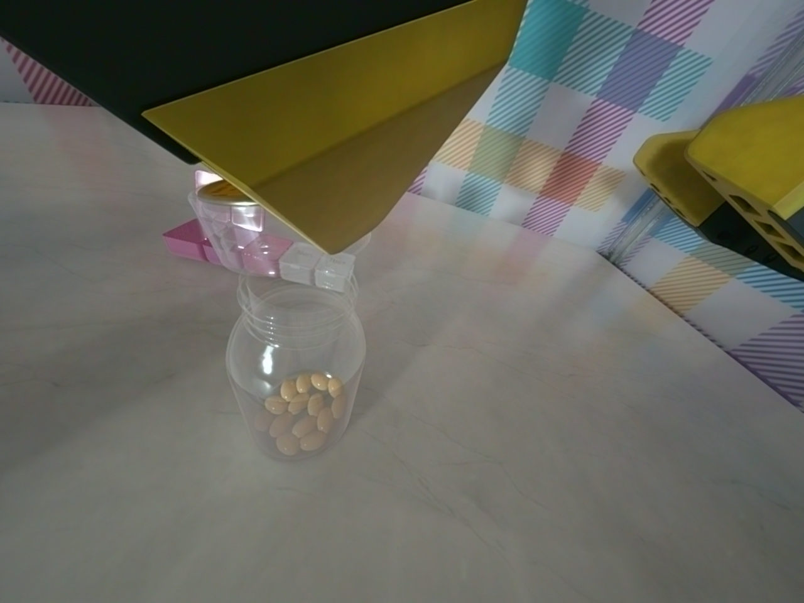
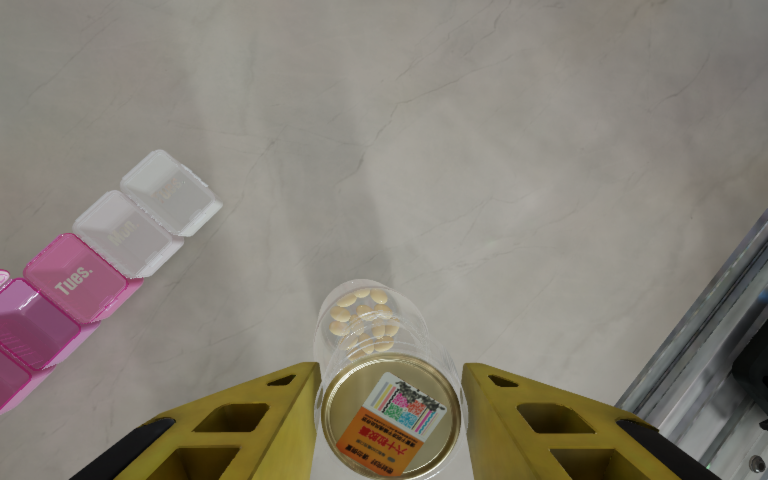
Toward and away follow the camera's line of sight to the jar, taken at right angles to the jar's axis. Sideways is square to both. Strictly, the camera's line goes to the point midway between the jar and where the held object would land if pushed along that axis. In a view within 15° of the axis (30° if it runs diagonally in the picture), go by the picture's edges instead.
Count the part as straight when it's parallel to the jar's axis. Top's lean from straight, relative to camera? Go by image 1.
6° away from the camera.
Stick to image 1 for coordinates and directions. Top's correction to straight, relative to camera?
6° toward the camera.
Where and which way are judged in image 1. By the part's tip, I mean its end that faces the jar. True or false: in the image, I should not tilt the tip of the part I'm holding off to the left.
False
